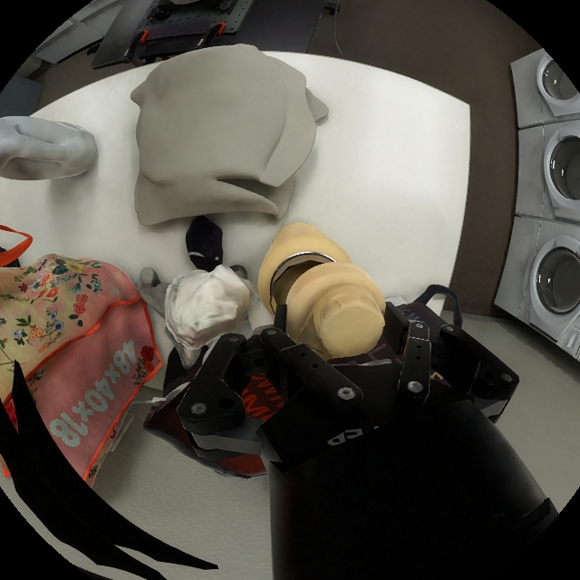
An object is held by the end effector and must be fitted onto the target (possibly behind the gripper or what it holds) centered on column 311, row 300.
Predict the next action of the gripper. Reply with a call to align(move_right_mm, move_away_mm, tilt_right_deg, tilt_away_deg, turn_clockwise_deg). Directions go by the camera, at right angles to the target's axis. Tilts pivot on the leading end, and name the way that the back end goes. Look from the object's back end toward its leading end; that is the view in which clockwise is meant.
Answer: align(-14.1, -6.1, 1, -9, 0)

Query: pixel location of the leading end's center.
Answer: (332, 305)

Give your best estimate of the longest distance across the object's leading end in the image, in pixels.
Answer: 93

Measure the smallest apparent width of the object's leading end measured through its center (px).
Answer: 78

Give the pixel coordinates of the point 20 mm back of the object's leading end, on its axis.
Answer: (337, 321)

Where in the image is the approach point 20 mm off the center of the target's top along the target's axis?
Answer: (313, 311)

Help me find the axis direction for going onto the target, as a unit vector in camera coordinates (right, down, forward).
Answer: [0.00, -0.33, 0.95]

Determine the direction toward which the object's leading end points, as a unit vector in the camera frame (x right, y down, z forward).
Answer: [-0.02, -0.46, 0.89]

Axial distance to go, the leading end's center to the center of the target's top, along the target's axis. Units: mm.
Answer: 6 mm

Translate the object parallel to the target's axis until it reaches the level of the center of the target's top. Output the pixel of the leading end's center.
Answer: (331, 302)
